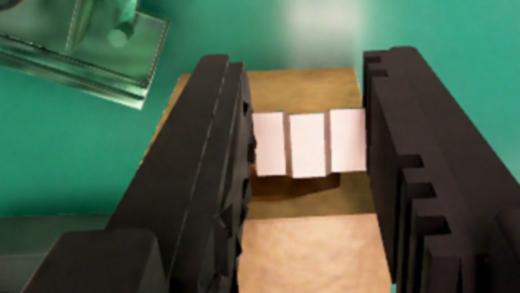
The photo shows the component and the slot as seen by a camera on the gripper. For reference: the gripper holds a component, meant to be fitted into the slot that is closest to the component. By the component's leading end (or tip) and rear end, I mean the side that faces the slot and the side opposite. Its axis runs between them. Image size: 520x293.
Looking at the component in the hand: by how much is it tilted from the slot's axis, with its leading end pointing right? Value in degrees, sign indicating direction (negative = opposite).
0

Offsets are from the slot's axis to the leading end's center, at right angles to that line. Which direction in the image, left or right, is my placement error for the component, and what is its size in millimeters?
Right, 6.7 mm

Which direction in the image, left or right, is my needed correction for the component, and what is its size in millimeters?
Left, 6.7 mm

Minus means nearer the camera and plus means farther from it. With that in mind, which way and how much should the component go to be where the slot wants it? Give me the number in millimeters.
+3.5 mm

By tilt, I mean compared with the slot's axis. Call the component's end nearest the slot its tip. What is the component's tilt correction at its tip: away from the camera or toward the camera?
The tip needs 2° away from the camera.

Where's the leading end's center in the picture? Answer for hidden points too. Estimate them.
(313, 170)

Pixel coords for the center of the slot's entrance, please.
(269, 182)

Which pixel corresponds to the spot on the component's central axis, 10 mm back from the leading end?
(311, 109)

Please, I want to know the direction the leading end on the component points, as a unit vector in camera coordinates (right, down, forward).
[0.03, 0.92, 0.38]

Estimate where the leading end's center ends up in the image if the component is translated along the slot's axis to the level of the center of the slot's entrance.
(314, 194)

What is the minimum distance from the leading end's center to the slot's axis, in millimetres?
7.6
